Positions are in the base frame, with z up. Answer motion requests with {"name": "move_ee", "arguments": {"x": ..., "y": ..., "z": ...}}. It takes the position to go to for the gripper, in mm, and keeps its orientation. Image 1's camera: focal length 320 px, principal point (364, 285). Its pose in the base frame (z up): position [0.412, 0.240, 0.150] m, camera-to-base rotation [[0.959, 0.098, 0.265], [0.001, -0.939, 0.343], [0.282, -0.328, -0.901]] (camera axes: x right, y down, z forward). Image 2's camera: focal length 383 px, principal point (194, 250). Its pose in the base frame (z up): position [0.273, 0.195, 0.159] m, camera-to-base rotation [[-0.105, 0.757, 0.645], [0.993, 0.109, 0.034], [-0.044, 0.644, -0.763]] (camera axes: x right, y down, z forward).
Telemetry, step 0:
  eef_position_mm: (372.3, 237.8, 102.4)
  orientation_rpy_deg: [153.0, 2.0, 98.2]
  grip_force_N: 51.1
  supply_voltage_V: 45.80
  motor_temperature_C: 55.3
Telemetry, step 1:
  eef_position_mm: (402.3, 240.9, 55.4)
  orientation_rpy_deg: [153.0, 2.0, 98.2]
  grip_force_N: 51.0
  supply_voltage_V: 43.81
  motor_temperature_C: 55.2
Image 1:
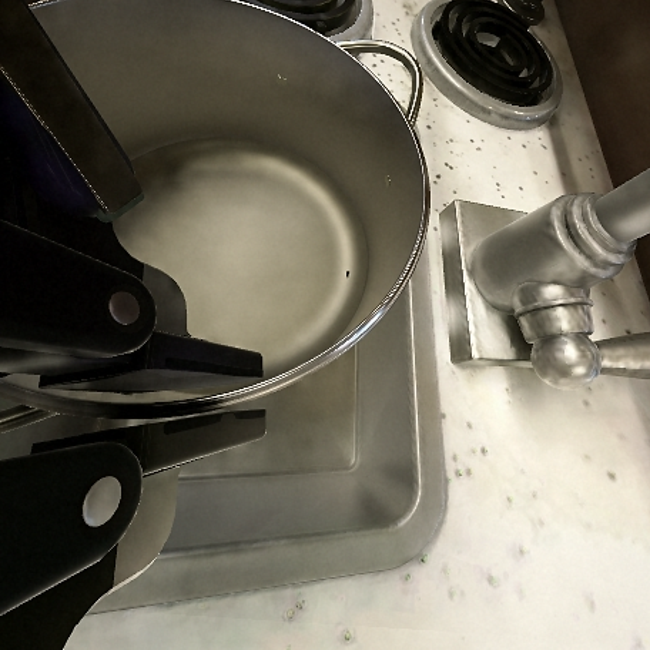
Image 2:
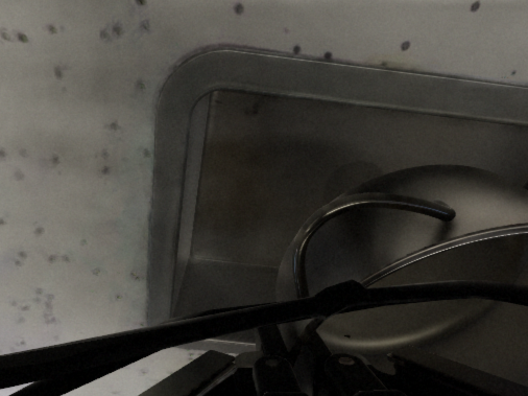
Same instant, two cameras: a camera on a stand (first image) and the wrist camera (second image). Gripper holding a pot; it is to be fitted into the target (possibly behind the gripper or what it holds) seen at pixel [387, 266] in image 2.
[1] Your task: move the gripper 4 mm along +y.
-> {"name": "move_ee", "arguments": {"x": 402.3, "y": 244.9, "z": 55.4}}
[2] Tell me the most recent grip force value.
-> 51.0 N
